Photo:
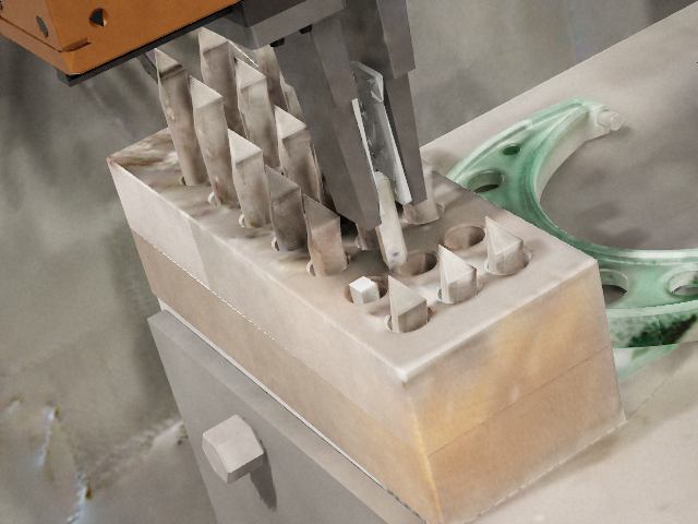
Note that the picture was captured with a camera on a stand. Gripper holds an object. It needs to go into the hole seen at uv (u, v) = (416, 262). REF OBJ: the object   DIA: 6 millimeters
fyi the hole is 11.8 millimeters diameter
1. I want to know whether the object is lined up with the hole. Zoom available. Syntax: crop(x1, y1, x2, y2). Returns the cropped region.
crop(270, 140, 460, 330)
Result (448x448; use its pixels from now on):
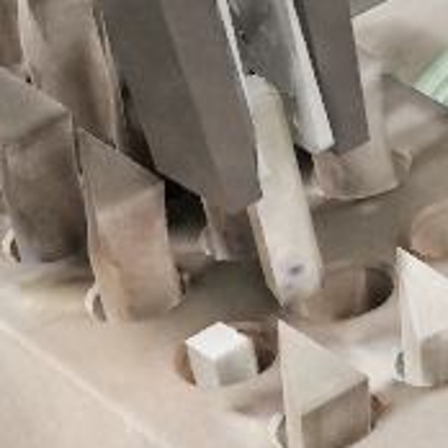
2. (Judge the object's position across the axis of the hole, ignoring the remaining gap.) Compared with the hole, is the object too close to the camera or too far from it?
Too close
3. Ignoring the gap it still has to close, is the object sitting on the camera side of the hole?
Yes
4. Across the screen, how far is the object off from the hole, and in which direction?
5.2 mm to the left
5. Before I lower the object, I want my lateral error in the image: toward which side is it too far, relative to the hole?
The left.
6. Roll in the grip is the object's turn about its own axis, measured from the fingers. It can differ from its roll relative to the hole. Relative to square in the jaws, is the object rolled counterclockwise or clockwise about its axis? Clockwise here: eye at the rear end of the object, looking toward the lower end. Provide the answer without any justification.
Clockwise
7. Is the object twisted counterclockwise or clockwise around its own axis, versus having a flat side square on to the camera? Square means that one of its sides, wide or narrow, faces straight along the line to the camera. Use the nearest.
Counterclockwise
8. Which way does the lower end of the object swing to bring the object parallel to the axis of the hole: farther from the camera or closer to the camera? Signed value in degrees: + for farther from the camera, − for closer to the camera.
1.4
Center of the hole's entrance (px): (344,289)
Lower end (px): (298,286)
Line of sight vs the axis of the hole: 58.0°
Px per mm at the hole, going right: 8.5
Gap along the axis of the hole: 3.9 mm
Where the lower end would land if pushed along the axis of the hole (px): (305,313)
